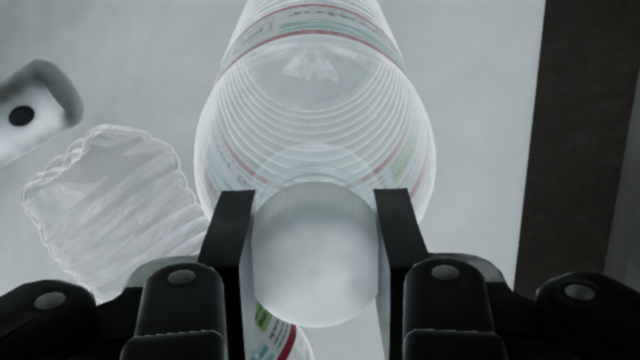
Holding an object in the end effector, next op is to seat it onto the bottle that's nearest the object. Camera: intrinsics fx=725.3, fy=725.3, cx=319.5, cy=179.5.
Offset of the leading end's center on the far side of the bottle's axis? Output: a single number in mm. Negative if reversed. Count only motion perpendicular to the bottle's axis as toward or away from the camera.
0.2
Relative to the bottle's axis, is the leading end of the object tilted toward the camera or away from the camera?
Away
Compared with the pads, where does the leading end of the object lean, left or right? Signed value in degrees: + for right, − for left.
1
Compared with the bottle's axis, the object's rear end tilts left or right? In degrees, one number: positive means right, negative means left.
-1
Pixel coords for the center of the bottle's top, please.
(315, 227)
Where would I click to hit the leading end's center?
(315, 243)
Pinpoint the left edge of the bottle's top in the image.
(248, 229)
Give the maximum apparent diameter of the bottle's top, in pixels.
133
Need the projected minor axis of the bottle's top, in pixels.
115
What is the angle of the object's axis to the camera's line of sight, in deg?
27
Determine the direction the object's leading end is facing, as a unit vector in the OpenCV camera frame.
[0.00, -0.37, 0.93]
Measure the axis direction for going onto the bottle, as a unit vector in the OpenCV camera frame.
[-0.02, -0.41, 0.91]
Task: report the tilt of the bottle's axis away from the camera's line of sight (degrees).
28
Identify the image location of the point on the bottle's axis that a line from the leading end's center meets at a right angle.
(315, 242)
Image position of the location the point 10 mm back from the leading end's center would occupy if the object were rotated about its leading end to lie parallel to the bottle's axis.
(316, 268)
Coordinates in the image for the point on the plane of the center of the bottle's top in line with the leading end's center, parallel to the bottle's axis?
(315, 228)
